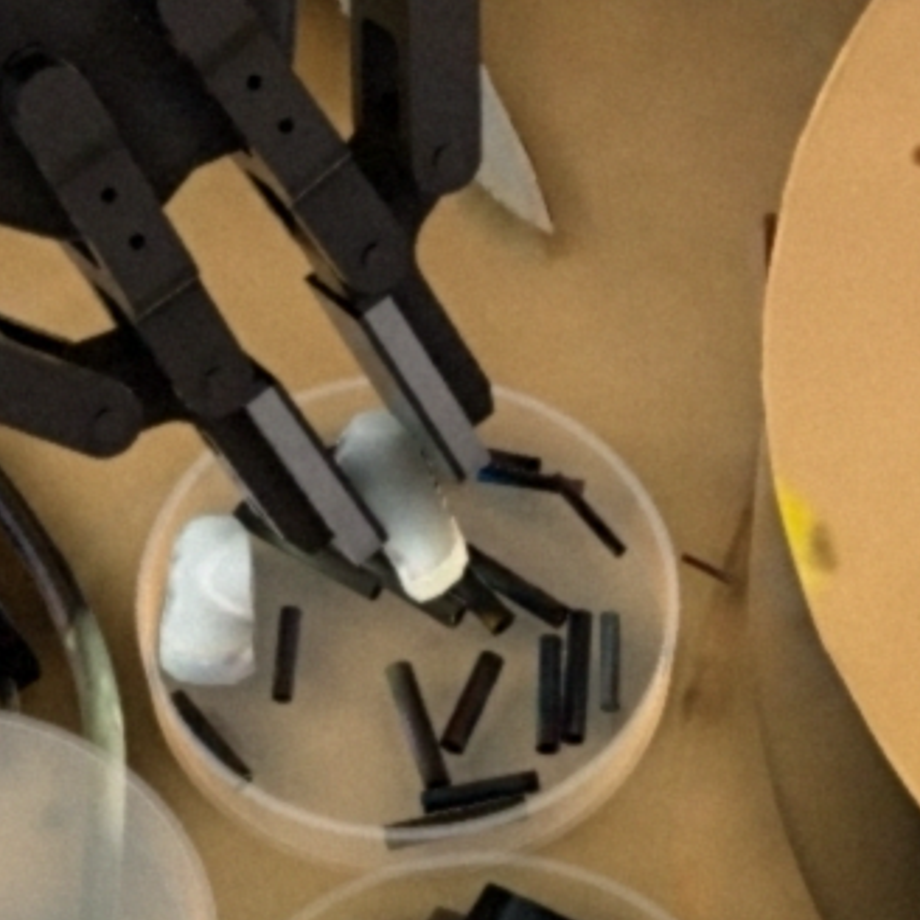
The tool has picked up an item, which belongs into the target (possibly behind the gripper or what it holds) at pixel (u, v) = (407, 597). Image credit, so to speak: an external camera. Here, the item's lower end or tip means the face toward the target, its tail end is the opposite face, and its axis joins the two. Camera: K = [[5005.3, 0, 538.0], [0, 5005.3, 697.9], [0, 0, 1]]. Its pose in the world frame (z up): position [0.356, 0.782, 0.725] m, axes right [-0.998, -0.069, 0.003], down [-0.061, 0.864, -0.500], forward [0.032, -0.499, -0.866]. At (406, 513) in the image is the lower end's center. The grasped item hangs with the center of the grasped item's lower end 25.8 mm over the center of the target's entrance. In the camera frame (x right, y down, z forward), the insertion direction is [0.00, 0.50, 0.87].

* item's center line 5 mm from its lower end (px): (399, 499)
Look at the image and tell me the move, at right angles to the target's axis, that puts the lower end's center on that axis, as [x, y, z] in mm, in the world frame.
[0.3, 0.4, 0.0]
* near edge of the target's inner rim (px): (416, 827)
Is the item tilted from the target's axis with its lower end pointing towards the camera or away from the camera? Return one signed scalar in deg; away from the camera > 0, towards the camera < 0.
3
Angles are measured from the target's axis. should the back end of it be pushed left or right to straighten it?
right
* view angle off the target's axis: 31°
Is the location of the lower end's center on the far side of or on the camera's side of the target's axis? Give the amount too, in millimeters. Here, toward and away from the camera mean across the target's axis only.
0 mm
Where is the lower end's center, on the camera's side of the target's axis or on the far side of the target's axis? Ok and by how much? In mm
0 mm
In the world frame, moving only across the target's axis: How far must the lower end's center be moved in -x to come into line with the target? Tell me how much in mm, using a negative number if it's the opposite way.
0
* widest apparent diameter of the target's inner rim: 523 px
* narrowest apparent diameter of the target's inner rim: 445 px
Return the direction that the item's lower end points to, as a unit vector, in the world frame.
[-0.20, -0.07, -0.98]
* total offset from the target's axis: 1 mm
